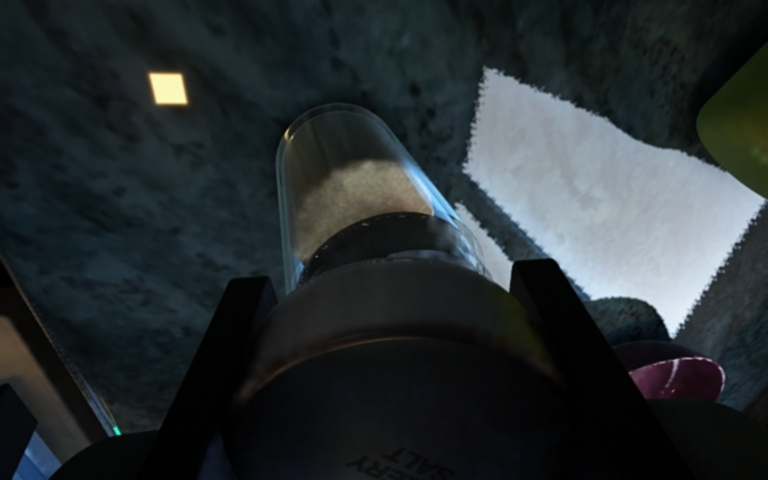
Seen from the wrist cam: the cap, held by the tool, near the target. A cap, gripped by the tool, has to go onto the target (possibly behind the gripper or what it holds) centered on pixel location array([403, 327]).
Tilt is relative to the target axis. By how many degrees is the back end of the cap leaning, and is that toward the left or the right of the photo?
11°, toward the left.
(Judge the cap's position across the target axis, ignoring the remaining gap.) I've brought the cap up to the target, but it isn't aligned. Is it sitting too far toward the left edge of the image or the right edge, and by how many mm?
The left edge, 5 mm
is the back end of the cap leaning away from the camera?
no
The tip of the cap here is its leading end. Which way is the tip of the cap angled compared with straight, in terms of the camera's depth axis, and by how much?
Away from the camera, 11°
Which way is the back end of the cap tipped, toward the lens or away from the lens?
Toward the lens
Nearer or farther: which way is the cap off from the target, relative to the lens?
Nearer
